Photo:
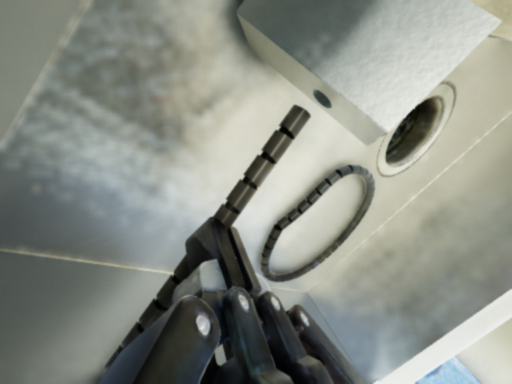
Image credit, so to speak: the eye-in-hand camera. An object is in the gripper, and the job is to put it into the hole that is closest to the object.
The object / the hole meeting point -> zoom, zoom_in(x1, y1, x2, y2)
zoom_in(240, 70, 350, 180)
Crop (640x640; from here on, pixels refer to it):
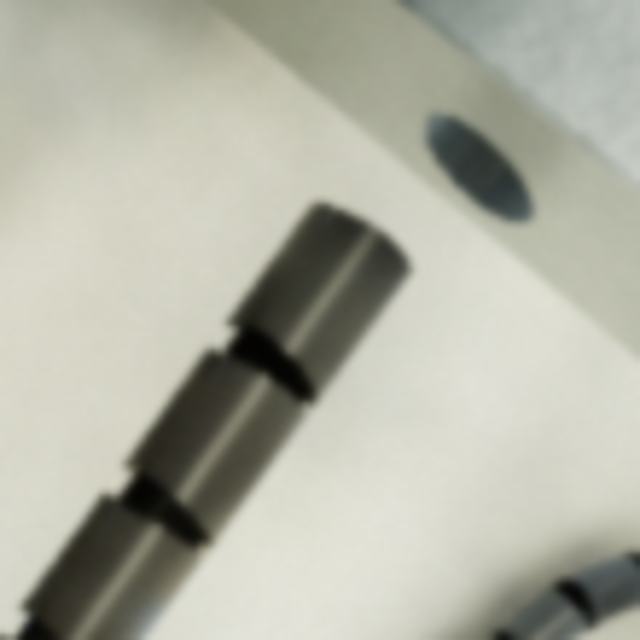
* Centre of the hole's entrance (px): (476, 170)
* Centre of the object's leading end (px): (366, 231)
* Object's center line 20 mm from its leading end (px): (231, 417)
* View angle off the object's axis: 66 degrees
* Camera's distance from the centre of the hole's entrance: 10.8 cm
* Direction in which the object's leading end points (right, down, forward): [0.59, -0.81, -0.03]

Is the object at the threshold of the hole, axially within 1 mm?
No
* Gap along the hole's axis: 7.3 mm
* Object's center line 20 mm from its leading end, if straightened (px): (209, 406)

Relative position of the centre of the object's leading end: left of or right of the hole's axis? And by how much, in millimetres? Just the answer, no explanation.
3.4 mm left

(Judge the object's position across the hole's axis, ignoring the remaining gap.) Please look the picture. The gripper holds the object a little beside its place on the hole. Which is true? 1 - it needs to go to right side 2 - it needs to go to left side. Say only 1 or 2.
1

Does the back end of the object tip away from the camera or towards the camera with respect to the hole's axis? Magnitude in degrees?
9 degrees towards

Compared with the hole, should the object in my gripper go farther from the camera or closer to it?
It should go closer to the camera.

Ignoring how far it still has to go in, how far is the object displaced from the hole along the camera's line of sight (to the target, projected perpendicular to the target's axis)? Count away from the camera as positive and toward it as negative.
+7.1 mm

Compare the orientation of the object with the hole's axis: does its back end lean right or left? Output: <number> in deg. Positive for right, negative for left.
6
